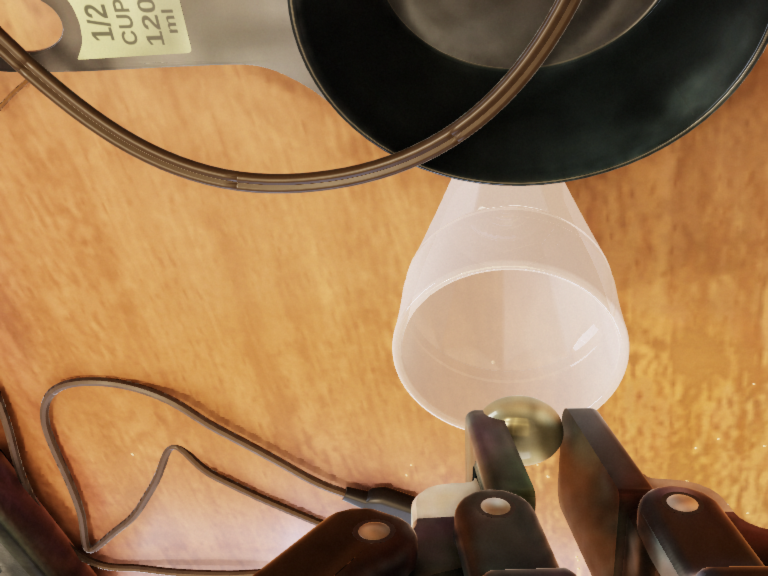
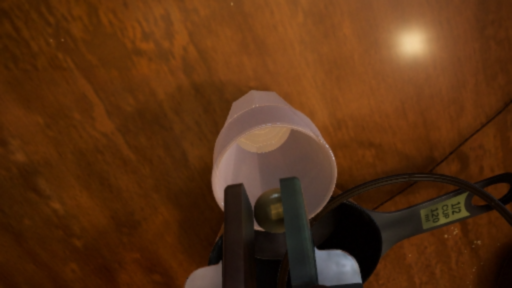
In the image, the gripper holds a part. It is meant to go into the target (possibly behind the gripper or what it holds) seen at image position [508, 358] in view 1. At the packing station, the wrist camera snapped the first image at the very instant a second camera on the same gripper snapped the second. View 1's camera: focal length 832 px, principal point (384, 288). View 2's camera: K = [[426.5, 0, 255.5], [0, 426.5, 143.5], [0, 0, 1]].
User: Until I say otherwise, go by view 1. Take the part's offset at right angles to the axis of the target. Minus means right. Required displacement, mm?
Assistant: 1.9 mm
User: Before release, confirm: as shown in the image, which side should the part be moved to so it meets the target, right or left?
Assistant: Left
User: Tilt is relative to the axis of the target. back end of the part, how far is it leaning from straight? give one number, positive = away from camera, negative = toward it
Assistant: +4°
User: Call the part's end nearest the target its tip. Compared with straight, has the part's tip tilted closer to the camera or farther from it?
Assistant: Closer to the camera.
